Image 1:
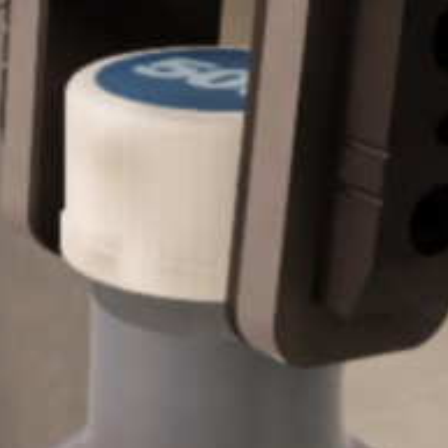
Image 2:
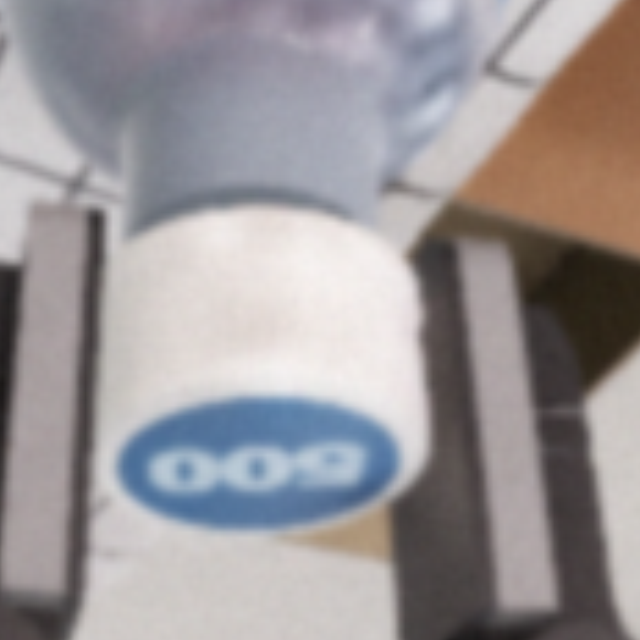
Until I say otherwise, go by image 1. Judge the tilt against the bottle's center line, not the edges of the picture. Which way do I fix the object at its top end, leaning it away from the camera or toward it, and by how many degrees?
Toward the camera, 5°

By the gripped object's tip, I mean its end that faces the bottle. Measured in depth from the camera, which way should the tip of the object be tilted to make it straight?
Away from the camera

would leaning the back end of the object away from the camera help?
no
